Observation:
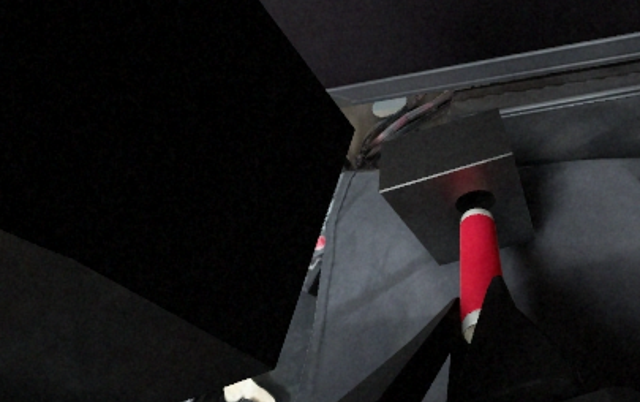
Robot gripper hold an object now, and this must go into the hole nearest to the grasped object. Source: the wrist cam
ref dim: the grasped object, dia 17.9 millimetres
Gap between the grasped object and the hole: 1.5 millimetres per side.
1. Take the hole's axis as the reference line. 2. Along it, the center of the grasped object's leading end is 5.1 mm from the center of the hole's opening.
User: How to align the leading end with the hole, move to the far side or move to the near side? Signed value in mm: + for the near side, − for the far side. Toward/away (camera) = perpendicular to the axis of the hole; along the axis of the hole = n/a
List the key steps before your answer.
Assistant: Leading end at (477, 220), hole at (475, 202)
Gap along the axis ≈ 5.1 mm
Pushed straight in, it lands at (475, 211)
Its miss has a component of 8.9 px to the far side
Scale that way ≈ 1.07 px/mm
Offset = 8.9 / 1.07 = 8.3 mm
So: 8.3

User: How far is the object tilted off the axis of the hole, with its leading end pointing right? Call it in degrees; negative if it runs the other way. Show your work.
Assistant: Leading end at (477, 220)
30 mm back along its center line: (481, 270)
If it were straight, that would be at (488, 279)
The difference has a component of 5.1 px left
At about 2.27 px/mm, that's 5.1 / 2.27 = 2.2 mm
Its tail end leans asin(2.2 / 30) = 4° that way, so its leading end points right
So: 4

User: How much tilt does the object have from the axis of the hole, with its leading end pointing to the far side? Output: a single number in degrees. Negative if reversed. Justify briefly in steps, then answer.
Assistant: If it were straight, the object would be seen about 60° from end-on
It's seen about 43° from end-on
Its tail end leans 60 - 43 = 17° to the near side, so its leading end points to the far side
So: 17

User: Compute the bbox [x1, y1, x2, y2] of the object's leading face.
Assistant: [460, 207, 493, 232]

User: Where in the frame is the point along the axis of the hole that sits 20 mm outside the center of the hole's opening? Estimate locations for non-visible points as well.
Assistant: (482, 239)

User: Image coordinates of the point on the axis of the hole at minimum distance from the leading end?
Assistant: (477, 211)

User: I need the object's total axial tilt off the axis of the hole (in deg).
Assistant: 17°
